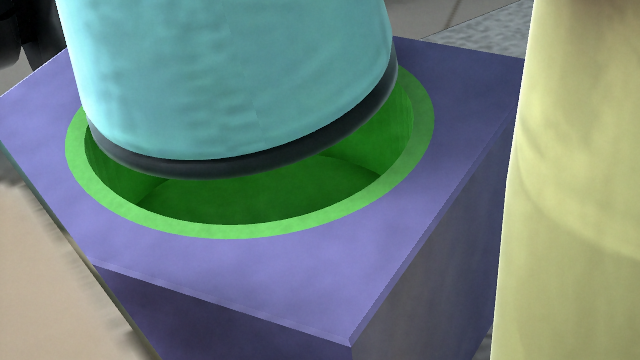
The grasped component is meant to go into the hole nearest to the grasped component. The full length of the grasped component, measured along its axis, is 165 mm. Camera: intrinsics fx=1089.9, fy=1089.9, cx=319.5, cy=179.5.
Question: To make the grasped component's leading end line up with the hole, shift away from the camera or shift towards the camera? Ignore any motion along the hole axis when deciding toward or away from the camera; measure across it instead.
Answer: Towards
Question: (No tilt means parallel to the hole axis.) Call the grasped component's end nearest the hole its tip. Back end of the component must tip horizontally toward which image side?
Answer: Right
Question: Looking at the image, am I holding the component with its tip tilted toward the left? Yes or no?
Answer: No
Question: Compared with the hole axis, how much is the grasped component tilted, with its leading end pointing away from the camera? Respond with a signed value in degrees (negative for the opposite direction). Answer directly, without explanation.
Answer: -2
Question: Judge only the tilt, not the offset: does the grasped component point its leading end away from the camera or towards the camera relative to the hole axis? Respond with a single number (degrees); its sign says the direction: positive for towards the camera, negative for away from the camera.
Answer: +2
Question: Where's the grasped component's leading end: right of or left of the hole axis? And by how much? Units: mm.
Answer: Left, 0.1 mm
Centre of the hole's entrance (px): (244, 124)
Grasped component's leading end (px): (239, 91)
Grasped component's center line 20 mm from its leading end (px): (216, 12)
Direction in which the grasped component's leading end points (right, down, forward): [0.21, 0.80, 0.56]
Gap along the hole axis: 4.1 mm
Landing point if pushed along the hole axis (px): (241, 106)
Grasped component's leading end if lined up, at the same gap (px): (242, 108)
